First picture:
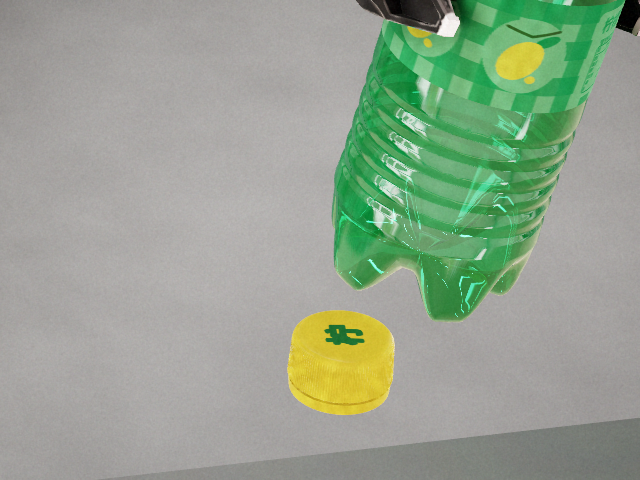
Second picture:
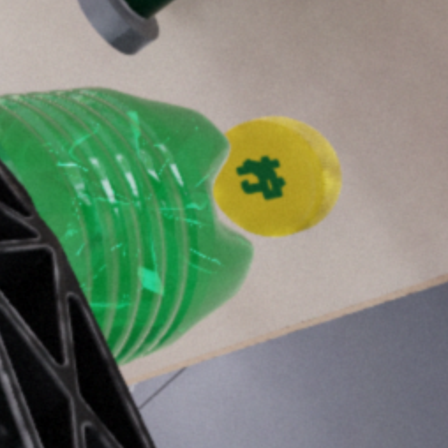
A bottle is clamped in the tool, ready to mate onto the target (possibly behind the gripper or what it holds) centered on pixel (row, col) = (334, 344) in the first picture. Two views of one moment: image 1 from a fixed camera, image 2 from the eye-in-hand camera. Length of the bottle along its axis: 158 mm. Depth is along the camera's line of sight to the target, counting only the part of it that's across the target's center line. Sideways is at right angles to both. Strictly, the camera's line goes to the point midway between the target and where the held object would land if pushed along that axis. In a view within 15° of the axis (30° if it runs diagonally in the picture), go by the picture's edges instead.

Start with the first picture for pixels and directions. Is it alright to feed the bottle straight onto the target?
Not yet. Swing the bottle's rear end 10° left, pivoting on its leading end. Shift the bottle 18 mm left and 3 mm toward the camera. Then guide it straight on.
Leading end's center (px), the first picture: (414,270)
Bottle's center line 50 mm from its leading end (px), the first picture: (465,117)
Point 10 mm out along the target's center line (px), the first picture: (347,305)
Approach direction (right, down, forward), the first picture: [-0.08, 0.86, 0.51]
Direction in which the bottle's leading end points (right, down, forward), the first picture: [-0.26, 0.83, 0.50]
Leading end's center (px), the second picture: (159,203)
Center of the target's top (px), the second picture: (261,178)
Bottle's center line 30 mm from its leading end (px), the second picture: (76,223)
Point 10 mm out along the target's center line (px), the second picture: (247,182)
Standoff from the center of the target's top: 22 mm
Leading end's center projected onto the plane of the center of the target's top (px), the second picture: (195,193)
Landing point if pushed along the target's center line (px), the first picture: (407,335)

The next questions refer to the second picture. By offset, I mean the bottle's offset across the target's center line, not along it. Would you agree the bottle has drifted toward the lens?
No

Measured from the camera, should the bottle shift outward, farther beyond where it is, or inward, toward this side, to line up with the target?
Inward

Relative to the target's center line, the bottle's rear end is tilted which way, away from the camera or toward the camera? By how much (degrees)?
Away, 10°

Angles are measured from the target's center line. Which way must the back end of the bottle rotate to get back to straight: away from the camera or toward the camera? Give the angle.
Toward the camera, 10°
